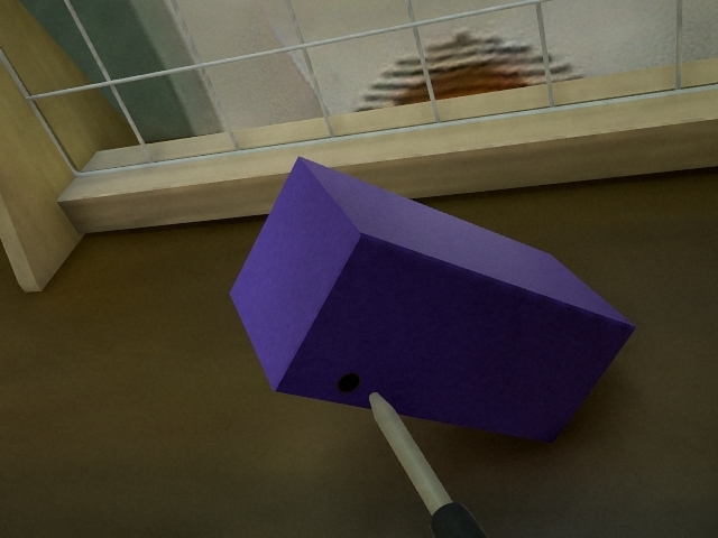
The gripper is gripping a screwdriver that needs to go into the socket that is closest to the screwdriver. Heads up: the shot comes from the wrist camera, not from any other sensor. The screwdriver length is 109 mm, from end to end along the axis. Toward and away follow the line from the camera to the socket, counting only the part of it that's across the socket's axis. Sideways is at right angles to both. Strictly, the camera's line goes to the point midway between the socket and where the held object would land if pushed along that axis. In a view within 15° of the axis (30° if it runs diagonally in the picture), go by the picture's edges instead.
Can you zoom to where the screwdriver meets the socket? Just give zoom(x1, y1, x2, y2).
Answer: zoom(270, 270, 480, 480)
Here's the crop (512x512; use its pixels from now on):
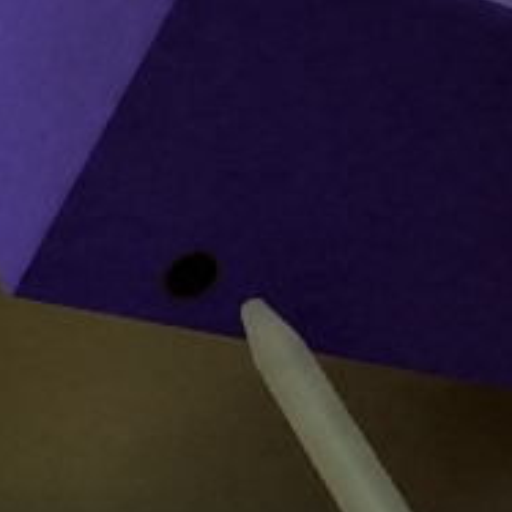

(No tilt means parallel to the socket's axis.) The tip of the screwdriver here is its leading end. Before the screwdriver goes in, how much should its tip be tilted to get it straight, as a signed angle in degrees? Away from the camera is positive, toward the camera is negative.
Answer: +2°

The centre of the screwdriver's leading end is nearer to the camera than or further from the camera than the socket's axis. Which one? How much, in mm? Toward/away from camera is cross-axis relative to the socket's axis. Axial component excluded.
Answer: 2 mm nearer

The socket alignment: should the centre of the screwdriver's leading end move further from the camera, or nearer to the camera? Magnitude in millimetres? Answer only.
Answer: 2 mm further

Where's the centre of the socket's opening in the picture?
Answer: (191, 275)

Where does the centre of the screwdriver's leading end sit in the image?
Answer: (252, 308)

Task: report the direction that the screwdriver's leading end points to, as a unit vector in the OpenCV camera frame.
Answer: [-0.38, -0.53, 0.76]

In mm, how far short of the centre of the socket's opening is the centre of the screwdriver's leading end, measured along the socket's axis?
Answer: 10 mm

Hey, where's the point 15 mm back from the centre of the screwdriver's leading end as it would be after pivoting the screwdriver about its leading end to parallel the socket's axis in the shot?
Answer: (319, 419)

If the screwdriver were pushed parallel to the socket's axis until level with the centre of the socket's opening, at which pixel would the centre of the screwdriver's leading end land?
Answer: (213, 245)

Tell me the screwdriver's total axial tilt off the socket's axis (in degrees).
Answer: 2
